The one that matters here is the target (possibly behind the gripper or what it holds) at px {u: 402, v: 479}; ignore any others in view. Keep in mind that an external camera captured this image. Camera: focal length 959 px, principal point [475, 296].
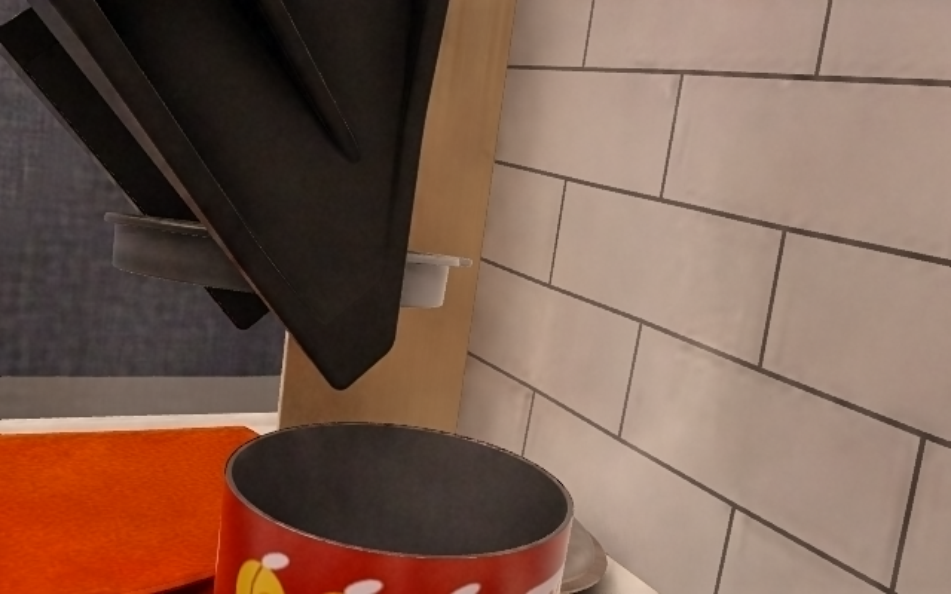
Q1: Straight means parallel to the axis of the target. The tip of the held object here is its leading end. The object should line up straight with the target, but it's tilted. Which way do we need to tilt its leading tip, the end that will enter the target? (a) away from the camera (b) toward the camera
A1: a
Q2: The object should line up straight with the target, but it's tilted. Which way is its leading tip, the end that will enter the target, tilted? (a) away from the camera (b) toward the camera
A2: b
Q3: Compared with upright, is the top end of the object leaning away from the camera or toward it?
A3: away
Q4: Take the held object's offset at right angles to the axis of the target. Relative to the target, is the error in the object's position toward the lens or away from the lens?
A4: Away from the lens
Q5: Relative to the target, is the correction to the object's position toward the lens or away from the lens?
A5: Toward the lens
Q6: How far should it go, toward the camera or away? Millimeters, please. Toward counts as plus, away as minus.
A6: +11.7 mm
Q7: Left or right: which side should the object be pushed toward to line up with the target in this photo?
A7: right
